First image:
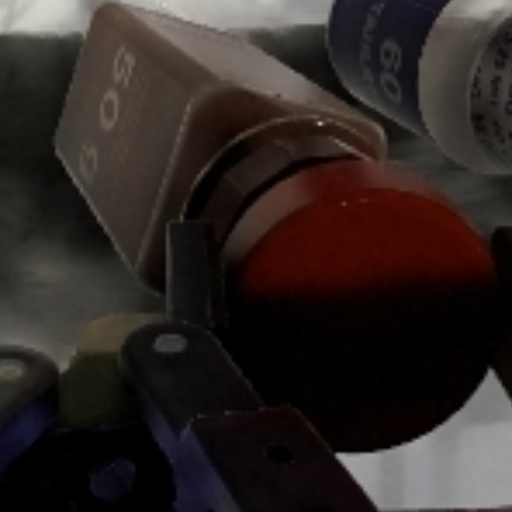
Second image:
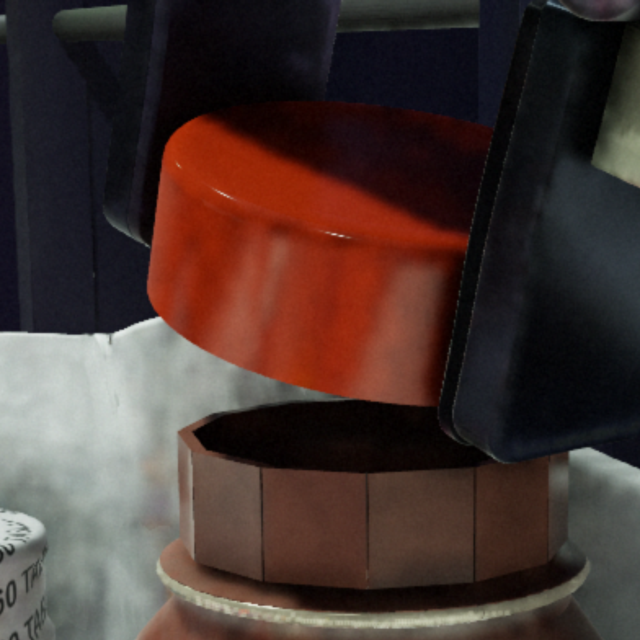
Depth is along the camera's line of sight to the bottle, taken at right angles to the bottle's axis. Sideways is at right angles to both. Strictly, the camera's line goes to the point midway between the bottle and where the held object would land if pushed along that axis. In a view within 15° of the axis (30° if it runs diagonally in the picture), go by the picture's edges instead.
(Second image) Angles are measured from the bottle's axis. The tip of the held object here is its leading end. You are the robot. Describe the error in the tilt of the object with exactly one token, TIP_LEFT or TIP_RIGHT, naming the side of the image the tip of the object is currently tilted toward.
TIP_LEFT
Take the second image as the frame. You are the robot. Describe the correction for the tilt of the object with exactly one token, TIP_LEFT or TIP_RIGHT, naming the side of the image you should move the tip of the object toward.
TIP_RIGHT
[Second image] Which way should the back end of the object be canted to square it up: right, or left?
It should be canted left.
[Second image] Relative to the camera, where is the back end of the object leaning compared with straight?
Toward the camera
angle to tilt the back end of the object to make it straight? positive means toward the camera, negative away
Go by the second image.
-15°
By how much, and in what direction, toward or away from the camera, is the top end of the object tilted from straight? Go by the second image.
15° toward the camera
